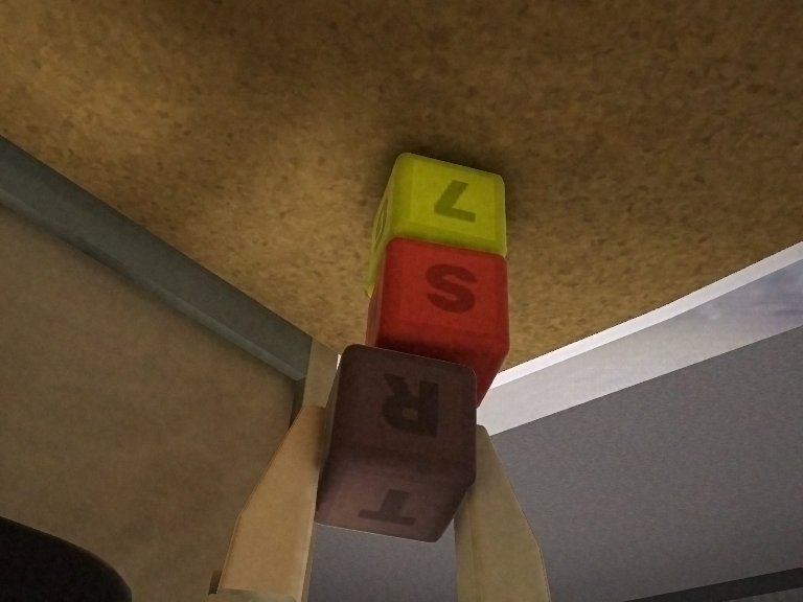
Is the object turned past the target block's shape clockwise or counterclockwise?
clockwise

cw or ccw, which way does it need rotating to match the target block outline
ccw

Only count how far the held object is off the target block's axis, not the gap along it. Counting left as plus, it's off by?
9 mm

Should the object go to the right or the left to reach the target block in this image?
The right

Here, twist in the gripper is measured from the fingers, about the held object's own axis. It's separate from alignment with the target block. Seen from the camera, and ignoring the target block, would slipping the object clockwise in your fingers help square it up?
No

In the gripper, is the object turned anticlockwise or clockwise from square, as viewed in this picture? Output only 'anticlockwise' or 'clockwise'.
clockwise

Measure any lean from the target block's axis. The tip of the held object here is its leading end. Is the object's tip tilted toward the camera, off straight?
No.

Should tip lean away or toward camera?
toward
